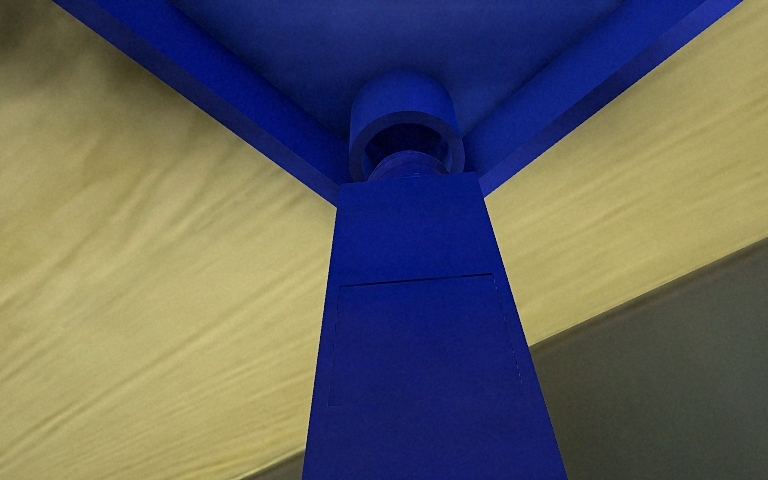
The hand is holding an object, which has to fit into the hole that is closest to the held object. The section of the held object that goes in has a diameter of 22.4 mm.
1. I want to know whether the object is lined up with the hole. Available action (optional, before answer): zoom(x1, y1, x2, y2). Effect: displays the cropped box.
zoom(230, 30, 680, 480)
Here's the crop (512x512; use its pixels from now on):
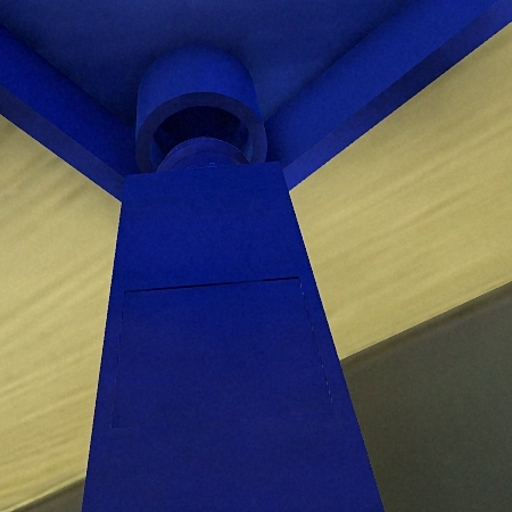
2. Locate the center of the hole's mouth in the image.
x=201, y=151
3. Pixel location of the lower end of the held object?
x=203, y=175
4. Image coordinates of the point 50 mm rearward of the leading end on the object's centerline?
x=214, y=313
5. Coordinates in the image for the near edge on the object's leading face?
x=199, y=135
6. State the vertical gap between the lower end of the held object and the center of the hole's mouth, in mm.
7.0 mm
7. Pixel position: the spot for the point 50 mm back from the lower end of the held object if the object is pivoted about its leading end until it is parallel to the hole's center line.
x=218, y=338
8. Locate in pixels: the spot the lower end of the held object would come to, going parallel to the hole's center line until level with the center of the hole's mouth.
x=201, y=159
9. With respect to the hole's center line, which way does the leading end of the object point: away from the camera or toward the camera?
Away
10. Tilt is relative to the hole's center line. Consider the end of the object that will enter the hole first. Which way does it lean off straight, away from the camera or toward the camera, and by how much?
Away from the camera, 7°
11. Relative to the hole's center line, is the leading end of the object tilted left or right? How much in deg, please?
0°
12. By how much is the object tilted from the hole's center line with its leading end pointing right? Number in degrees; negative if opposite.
0
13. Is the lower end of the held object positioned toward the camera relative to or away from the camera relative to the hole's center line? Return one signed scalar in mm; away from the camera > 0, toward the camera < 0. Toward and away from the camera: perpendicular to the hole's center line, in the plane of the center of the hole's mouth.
2.2
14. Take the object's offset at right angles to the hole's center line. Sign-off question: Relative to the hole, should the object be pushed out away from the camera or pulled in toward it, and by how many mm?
In toward the camera, 2.2 mm
